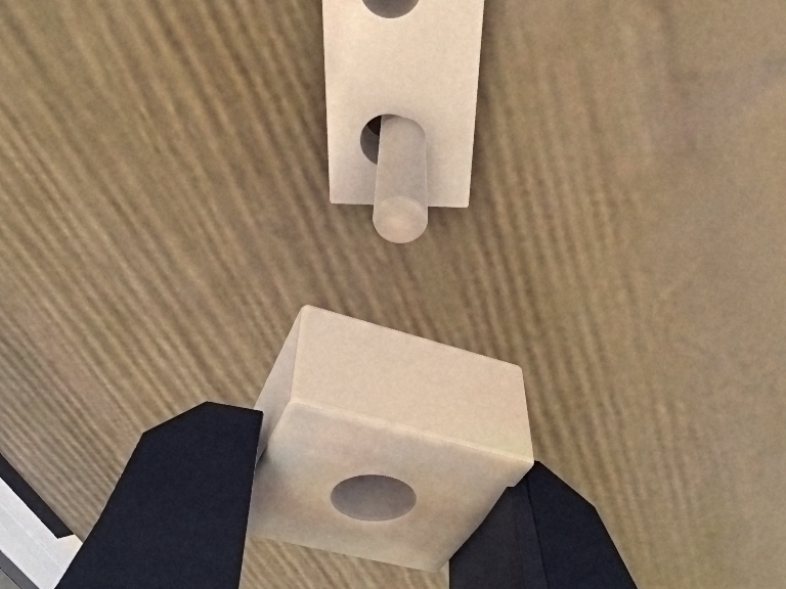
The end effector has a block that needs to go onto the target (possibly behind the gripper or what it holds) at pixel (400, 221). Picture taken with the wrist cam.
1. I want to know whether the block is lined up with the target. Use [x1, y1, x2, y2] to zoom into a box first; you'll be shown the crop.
[210, 100, 650, 540]
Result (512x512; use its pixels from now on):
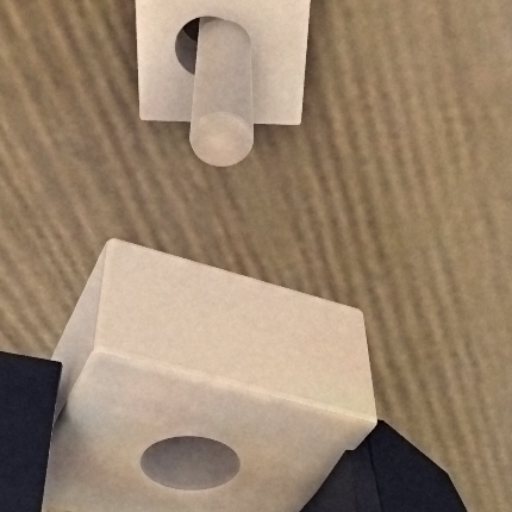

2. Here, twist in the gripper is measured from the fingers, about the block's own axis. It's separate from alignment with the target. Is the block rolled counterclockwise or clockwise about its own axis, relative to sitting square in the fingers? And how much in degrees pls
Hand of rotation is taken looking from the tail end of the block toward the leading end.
6 deg clockwise

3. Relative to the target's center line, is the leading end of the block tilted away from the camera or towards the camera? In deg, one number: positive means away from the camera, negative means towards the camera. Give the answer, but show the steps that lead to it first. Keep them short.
If it were straight, the block would be seen about 42° from end-on
It's seen about 52° from end-on
Its tail end leans 52 - 42 = 10° away from the camera, so its leading end points towards the camera
Answer: -10

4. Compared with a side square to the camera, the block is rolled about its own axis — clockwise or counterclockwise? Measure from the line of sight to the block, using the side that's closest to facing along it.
clockwise

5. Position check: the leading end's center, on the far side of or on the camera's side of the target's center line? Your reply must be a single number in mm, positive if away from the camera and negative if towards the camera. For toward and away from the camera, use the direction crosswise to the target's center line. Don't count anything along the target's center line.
+7.7

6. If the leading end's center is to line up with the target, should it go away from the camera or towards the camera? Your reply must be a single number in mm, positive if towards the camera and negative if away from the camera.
+7.7
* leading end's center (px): (193, 350)
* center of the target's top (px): (221, 141)
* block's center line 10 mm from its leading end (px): (190, 423)
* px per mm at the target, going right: 7.0
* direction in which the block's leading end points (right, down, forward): [0.01, -0.70, 0.72]
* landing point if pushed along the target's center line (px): (202, 186)
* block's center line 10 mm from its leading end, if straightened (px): (189, 413)
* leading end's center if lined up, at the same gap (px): (217, 299)
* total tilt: 10 deg
